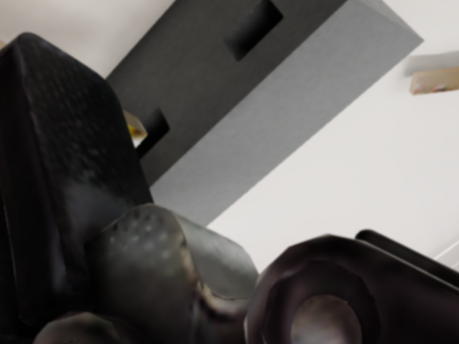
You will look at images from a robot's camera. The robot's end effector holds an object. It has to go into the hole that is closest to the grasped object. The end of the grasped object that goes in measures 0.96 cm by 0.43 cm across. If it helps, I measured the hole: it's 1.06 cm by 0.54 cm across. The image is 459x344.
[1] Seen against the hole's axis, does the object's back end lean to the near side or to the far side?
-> Near side
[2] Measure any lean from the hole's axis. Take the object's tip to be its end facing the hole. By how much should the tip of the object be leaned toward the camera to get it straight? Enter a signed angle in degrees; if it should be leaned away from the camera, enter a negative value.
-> 4°
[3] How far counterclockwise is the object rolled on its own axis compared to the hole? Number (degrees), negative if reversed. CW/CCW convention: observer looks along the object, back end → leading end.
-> +8
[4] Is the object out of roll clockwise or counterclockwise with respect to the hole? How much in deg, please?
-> 8 deg counterclockwise
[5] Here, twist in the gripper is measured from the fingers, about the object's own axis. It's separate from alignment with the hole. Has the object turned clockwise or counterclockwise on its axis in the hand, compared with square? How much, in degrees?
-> 11 deg counterclockwise
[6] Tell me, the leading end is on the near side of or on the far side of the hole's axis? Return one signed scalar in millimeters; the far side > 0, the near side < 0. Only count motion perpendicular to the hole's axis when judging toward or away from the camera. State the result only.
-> -0.3
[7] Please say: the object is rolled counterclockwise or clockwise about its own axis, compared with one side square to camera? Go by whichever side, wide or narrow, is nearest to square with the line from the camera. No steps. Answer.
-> Clockwise
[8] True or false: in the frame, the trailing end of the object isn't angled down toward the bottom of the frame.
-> True
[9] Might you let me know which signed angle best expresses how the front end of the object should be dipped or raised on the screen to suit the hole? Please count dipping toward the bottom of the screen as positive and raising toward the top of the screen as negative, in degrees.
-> -10°
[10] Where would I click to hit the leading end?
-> (126, 146)
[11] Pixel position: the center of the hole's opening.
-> (146, 136)
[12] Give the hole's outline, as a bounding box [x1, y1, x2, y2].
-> [123, 106, 170, 166]
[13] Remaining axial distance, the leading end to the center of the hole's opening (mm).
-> 4.5 mm
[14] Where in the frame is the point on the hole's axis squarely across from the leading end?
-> (128, 131)
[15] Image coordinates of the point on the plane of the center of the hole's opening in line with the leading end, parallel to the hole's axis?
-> (144, 150)
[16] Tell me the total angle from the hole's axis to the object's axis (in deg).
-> 10
